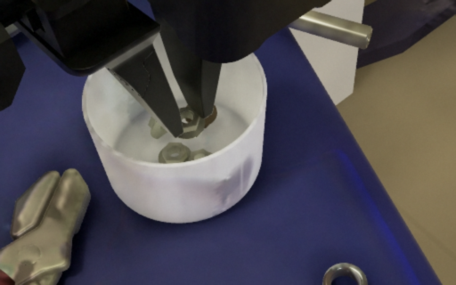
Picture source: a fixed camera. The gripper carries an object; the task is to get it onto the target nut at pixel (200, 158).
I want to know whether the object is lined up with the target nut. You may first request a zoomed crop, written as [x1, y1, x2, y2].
[120, 80, 230, 190]
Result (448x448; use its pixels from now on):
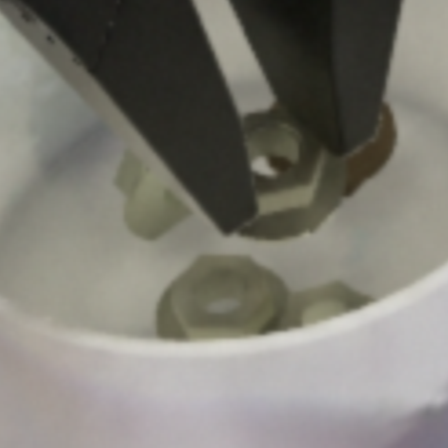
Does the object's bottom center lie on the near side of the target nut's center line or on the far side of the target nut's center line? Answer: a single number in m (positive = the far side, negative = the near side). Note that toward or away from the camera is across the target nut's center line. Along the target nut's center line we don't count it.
0.004
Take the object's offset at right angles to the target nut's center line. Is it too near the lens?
No
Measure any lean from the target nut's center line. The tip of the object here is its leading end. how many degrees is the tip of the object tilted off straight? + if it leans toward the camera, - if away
-7.8°
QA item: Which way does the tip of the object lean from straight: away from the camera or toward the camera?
The tip leans 7.8° away from the camera.
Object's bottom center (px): (272, 178)
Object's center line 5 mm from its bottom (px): (271, 152)
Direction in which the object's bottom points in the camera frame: [-0.04, 0.47, 0.88]
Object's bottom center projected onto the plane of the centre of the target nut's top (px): (289, 291)
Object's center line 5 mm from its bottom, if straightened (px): (267, 146)
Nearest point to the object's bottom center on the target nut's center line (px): (311, 208)
